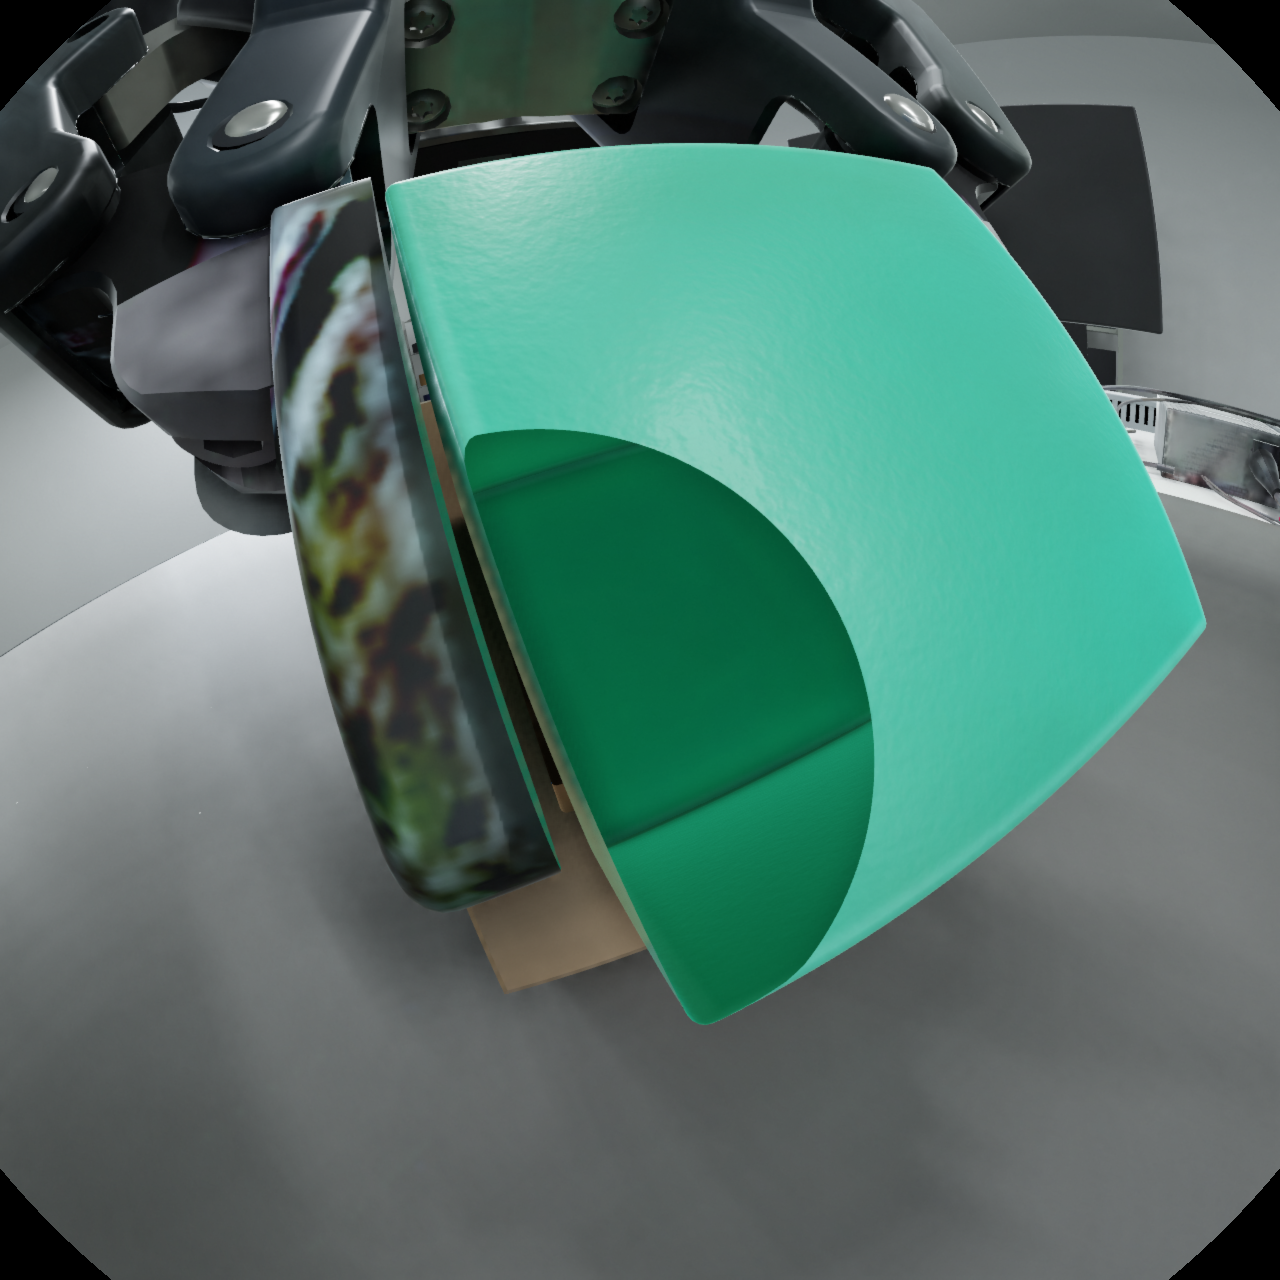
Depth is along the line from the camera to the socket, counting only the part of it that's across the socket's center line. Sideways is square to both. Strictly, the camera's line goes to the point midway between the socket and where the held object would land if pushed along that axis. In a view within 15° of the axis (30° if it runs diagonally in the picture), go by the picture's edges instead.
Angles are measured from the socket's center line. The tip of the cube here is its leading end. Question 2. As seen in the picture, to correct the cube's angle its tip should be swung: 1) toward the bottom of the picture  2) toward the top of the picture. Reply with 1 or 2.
2
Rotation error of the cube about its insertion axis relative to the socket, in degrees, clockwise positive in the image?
-4
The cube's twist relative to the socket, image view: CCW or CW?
CCW
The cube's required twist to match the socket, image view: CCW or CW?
CW
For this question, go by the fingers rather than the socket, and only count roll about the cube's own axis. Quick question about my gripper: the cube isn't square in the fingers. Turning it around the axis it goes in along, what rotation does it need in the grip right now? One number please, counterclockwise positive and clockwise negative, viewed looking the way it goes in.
-2°
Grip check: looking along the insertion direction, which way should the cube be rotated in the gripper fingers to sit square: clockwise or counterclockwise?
Clockwise
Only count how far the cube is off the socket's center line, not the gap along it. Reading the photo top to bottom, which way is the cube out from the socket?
Toward the bottom
